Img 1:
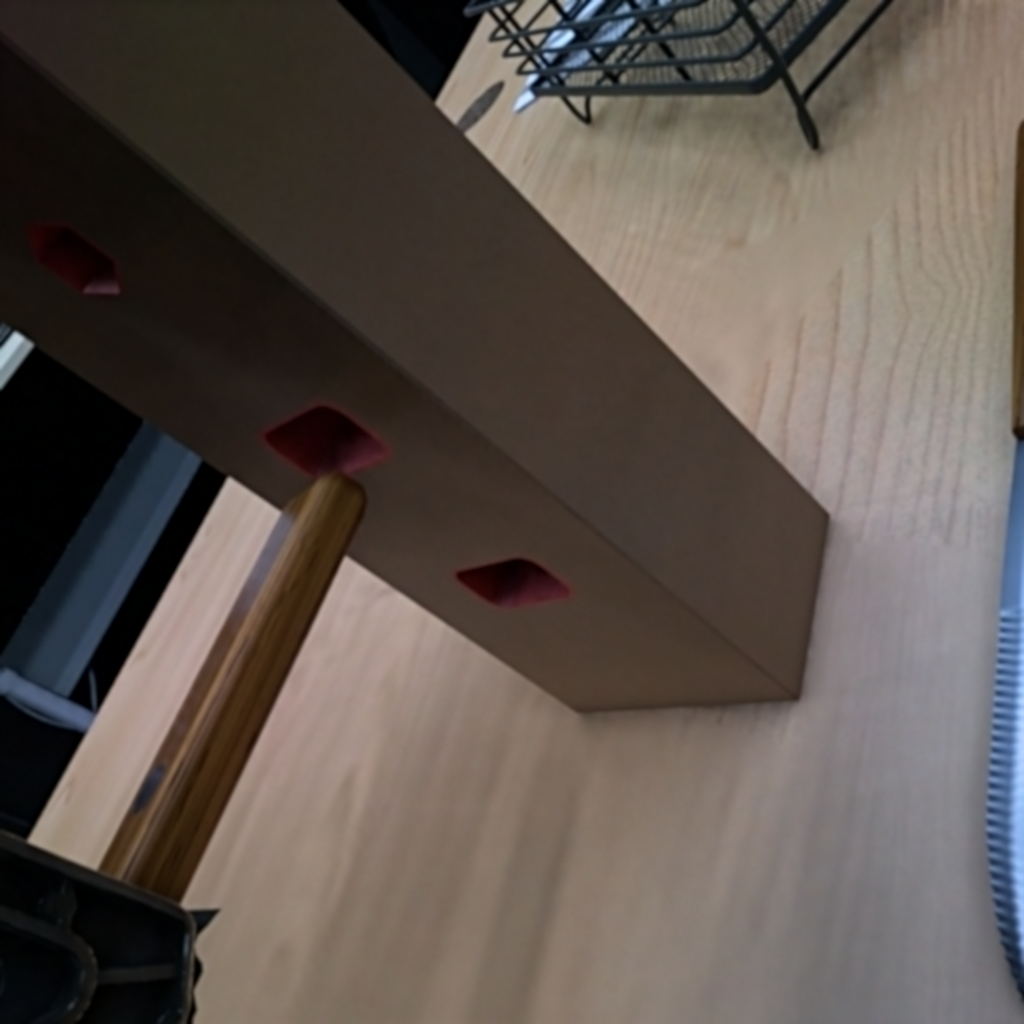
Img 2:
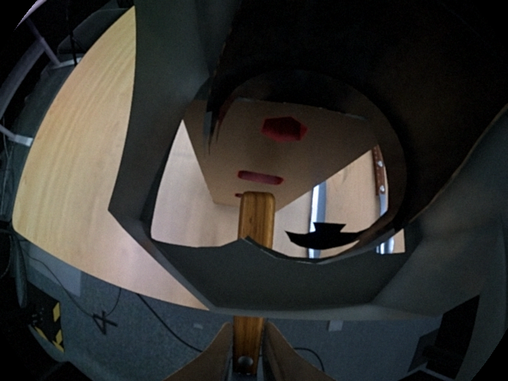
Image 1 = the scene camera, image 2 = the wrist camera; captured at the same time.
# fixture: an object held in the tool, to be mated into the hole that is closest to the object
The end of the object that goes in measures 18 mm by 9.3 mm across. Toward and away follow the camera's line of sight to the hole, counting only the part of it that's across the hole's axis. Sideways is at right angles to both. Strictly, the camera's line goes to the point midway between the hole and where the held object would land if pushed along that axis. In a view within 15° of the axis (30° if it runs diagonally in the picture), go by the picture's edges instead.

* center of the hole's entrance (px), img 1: (324, 445)
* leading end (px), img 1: (334, 488)
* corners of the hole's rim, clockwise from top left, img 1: (257, 437), (327, 400), (395, 453), (321, 483)
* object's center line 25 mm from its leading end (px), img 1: (271, 613)
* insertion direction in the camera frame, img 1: [0.30, -0.82, 0.49]
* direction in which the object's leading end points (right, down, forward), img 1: [0.28, -0.78, 0.56]
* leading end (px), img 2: (258, 192)
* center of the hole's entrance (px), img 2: (260, 178)
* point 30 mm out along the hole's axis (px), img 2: (251, 237)
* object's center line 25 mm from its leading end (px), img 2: (255, 240)
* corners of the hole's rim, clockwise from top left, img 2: (238, 169), (285, 177), (278, 185), (237, 178)
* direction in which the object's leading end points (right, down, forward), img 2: [0.07, -0.95, 0.30]
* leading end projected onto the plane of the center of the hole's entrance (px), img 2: (260, 181)
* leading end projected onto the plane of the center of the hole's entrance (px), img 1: (348, 460)

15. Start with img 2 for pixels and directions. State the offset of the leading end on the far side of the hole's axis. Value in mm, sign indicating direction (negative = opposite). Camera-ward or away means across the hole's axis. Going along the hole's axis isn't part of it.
4.8

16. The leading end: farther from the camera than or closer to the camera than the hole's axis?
farther

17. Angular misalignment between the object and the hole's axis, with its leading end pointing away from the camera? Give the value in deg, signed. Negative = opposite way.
1.9

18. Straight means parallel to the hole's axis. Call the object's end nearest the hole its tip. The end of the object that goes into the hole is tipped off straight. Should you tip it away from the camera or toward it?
toward

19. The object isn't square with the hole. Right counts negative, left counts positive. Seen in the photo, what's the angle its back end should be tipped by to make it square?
4.1°

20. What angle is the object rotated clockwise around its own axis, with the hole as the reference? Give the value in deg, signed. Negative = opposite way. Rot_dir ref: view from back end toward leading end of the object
-6.9

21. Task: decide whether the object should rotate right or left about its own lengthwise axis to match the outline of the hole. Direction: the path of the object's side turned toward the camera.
right

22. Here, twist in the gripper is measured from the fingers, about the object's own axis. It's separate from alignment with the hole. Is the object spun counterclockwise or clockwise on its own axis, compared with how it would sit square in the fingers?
counterclockwise
